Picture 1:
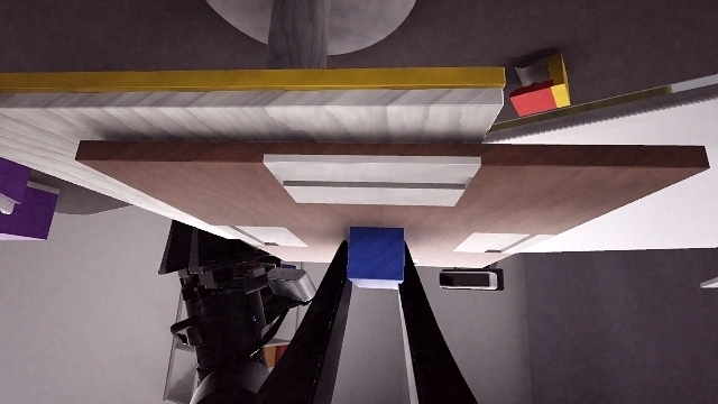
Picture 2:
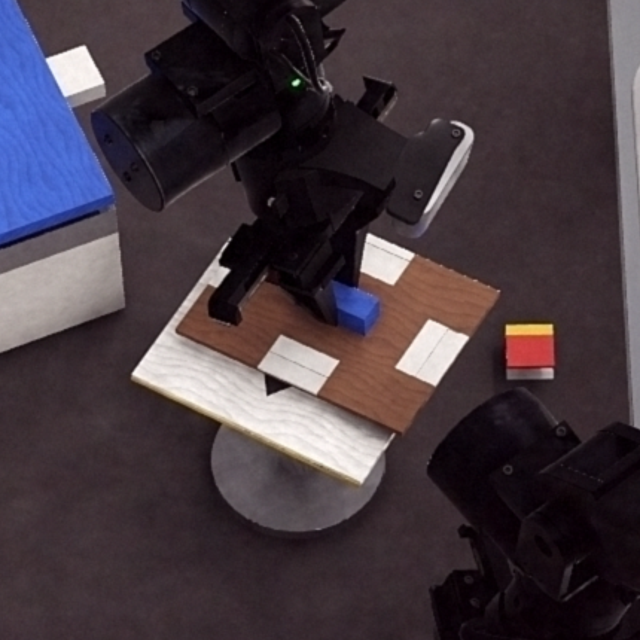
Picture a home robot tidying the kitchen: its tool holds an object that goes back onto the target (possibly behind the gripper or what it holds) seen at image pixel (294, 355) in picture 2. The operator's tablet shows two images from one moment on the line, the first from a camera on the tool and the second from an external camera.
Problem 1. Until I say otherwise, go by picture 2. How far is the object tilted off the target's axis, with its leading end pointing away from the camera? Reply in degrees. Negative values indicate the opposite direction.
-1

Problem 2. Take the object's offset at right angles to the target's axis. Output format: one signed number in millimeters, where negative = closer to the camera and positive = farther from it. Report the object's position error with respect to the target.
23.2

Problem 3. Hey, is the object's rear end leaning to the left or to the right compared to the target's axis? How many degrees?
1 deg left

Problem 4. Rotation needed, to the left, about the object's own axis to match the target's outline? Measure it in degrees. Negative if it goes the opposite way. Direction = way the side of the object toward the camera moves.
-1
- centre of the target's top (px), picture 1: [284, 210]
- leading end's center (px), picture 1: [378, 229]
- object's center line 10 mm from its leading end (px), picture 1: [377, 258]
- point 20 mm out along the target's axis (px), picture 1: [279, 270]
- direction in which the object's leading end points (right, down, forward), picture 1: [0.04, -0.96, 0.28]
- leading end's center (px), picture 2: [337, 314]
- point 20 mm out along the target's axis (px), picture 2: [293, 334]
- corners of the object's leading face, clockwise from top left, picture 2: [275, 197], [500, 295], [402, 437], [175, 333]
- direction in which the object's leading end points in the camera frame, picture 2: [0.09, 0.61, 0.79]
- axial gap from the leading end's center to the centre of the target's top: 0.0042 m
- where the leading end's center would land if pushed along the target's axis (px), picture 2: [337, 318]
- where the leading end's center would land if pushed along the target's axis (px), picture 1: [379, 218]

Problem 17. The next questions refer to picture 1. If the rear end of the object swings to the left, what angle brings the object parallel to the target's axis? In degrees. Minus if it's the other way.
0
